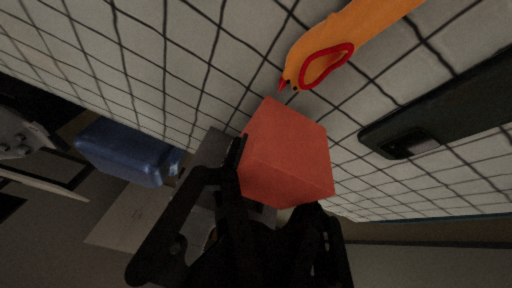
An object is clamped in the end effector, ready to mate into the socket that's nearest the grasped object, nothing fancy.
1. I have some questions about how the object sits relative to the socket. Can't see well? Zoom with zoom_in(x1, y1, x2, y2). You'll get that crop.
zoom_in(170, 120, 330, 280)
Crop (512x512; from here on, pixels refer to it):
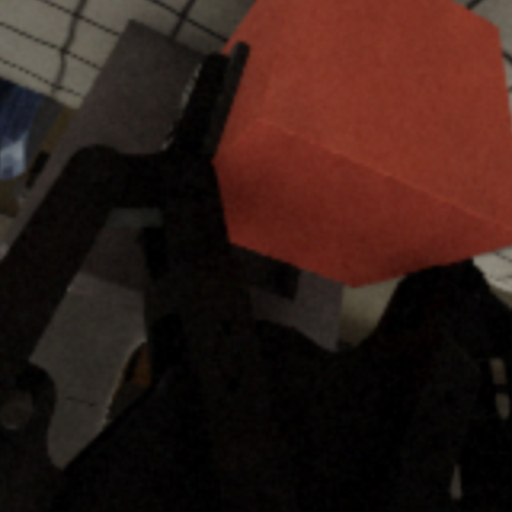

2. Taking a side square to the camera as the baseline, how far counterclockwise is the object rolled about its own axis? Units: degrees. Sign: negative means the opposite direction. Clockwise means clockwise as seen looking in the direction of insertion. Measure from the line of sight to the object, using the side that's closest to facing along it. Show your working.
Across its leading end, its midline runs from (195, 122) to (363, 193)
Square to the camera, that would run from (225, 86) to (345, 237)
So it's rolled about 34° counterclockwise
Final answer: +34

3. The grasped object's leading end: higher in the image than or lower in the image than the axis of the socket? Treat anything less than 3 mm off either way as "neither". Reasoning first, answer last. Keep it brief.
Leading end at (283, 159), socket at (241, 192)
Gap along the axis ≈ 52.7 mm
Pushed straight in, it lands at (231, 201)
Its miss has a component of 10.8 px down in the image
Scale that way ≈ 2.18 px/mm
Offset = 10.8 / 2.18 = 5.0 mm
Final answer: lower

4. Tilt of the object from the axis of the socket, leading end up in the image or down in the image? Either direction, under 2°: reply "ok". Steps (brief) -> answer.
Leading end at (283, 159)
50 mm back along its center line: (363, 94)
If it were straight, that would be at (362, 96)
The difference has a component of 3.0 px up in the image
At about 3.1 px/mm, that's 3.0 / 3.1 = 1.0 mm
Its rear end leans asin(1.0 / 50) = 1° that way, so its leading end points down in the image
Final answer: ok

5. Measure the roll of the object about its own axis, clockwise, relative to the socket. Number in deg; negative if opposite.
-1
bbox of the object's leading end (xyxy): [161, 48, 369, 289]
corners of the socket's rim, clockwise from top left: (193, 96), (321, 153), (294, 302), (134, 243)
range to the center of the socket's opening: 22.2 cm
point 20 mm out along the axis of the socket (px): (258, 177)
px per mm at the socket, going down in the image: 2.1
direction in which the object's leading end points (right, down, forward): [-0.44, 0.50, 0.75]
